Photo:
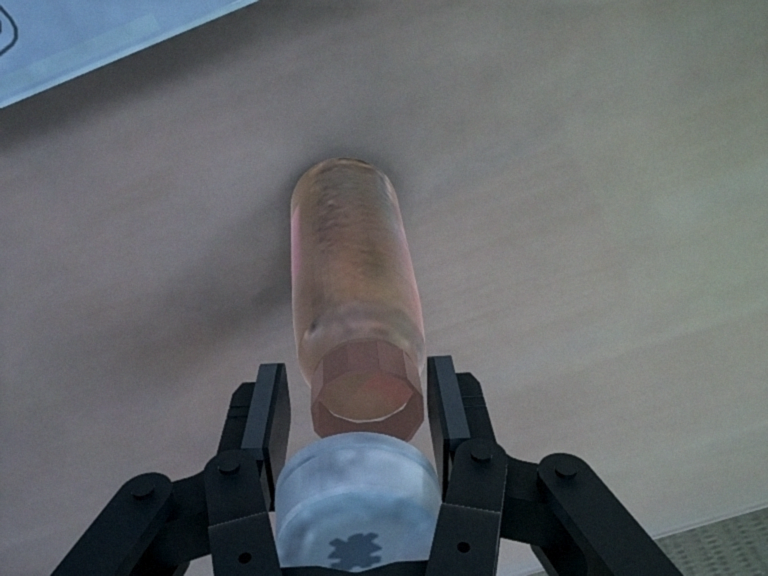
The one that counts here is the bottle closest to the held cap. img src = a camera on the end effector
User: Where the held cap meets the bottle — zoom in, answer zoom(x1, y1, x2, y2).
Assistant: zoom(160, 216, 520, 576)
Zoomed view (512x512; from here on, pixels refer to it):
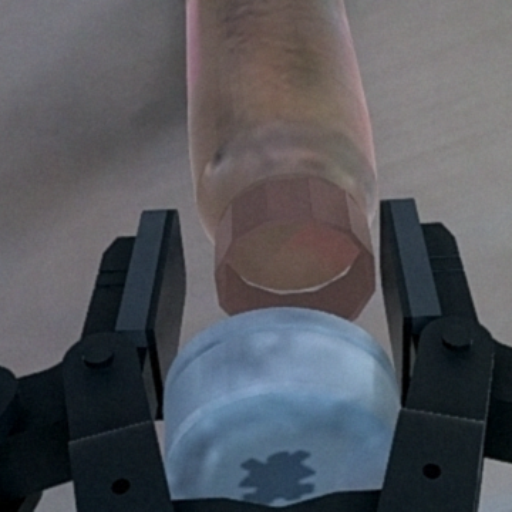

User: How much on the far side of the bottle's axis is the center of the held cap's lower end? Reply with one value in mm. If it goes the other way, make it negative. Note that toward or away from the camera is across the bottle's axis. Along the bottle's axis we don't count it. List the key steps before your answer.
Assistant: Leading end at [281, 393], bottle at [296, 282]
Gap along the axis ≈ 37.3 mm
Pushed straight on, it lands at [276, 256]
Its miss has a component of 26.9 px nearer to the camera
Scale that way ≈ 3.65 px/mm
Offset = 26.9 / 3.65 = 7.4 mm
=> -7.4

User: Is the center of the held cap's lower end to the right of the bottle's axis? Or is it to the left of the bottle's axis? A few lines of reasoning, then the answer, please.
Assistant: Leading end at [281, 393], bottle at [296, 282]
Gap along the axis ≈ 37.3 mm
Pushed straight on, it lands at [276, 256]
Its miss has a component of 18.6 px to the left
Scale that way ≈ 4.73 px/mm
Offset = 18.6 / 4.73 = 3.9 mm
=> Left

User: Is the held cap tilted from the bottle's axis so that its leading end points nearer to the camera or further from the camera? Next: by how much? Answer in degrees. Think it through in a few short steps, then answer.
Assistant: Leading end at [281, 393]
10 mm back along its center line: [282, 439]
If it were straight, that would be at [283, 439]
The difference has a component of 0.1 px further from the camera
At about 4.09 px/mm, that's 0.1 / 4.09 = 0.0 mm
Its tail end leans asin(0.0 / 10) = 0° that way
=> 0°
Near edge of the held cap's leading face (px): [276, 306]
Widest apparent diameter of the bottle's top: 163 px
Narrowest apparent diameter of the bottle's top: 124 px
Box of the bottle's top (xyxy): [213, 217, 376, 342]
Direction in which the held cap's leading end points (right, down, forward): [-0.06, -0.51, 0.86]
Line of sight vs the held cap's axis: 48°
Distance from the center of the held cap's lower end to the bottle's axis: 8.3 mm
